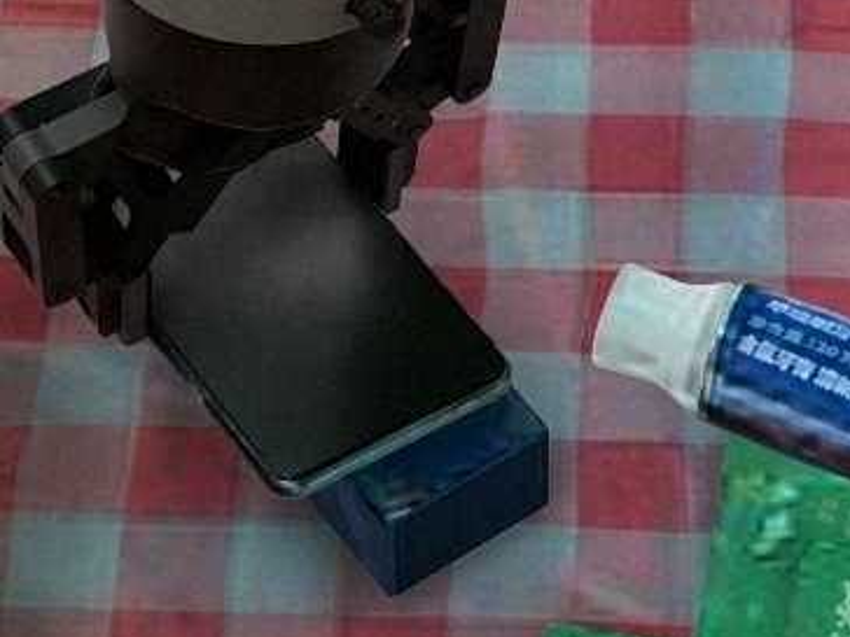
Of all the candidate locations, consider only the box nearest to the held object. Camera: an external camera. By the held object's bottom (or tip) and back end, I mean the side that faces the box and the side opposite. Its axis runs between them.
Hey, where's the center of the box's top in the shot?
(313, 285)
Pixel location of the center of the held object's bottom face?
(248, 256)
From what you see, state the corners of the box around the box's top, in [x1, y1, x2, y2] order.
[79, 70, 559, 523]
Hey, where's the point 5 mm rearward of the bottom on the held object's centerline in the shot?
(246, 244)
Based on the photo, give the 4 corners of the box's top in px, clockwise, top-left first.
(79, 152), (246, 70), (559, 426), (386, 523)
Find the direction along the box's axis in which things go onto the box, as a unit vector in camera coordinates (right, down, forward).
[-0.04, 0.65, 0.76]
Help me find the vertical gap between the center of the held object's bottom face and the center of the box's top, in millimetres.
21
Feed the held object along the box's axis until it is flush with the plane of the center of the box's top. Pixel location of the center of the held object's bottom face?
(253, 304)
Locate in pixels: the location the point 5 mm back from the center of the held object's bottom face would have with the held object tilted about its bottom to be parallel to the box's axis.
(246, 244)
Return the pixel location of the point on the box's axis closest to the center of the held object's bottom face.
(308, 237)
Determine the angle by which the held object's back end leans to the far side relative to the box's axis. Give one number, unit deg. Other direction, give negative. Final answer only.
1
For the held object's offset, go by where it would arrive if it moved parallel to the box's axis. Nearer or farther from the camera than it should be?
nearer
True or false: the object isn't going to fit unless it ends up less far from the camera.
False
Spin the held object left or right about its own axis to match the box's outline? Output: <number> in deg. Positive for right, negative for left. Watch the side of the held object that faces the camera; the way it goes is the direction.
1
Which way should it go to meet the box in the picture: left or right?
Right
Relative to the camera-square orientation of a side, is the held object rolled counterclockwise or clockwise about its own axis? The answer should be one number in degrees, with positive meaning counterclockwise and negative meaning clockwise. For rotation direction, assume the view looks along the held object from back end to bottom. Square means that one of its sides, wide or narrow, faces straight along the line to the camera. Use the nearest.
25
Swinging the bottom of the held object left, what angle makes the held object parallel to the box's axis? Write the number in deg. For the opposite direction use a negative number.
1
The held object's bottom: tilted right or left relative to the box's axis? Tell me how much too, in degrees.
1° right
